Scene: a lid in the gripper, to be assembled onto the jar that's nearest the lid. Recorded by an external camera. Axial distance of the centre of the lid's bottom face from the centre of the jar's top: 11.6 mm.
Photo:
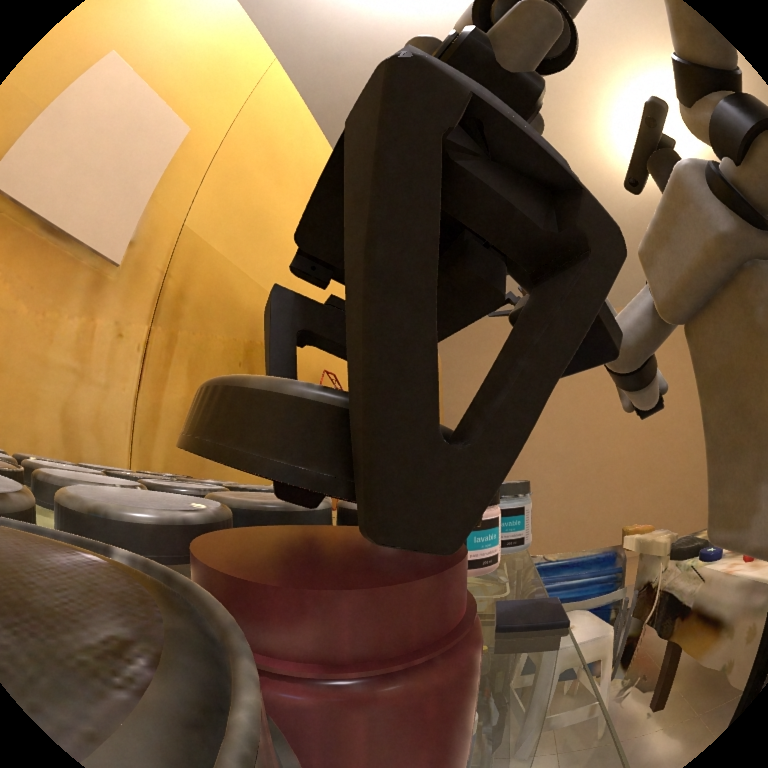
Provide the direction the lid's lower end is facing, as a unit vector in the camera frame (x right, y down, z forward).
[-0.22, 0.91, -0.36]

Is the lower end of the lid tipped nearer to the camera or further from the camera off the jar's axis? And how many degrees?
4.2 degrees nearer

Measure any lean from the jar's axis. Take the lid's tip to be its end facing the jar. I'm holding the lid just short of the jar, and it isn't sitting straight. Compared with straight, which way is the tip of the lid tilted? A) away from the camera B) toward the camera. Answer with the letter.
B

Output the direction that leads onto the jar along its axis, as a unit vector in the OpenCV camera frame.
[0.00, 0.96, -0.26]

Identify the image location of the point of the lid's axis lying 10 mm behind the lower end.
[336, 454]

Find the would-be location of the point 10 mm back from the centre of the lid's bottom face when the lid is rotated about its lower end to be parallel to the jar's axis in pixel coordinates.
[326, 452]

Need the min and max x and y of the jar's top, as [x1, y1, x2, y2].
[188, 525, 467, 590]

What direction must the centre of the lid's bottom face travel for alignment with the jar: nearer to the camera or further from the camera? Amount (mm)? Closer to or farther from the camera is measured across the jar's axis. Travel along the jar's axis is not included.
1 mm nearer

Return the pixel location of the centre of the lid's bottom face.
[325, 495]

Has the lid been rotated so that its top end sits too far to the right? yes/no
yes

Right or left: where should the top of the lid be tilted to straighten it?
left

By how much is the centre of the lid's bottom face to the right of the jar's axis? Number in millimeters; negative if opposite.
-1

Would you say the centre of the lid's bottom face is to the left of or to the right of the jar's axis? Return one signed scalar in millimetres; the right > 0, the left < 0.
-1

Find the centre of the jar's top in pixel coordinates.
[328, 545]

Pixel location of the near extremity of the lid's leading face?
[329, 495]

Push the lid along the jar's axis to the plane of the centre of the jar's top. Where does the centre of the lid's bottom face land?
[325, 544]
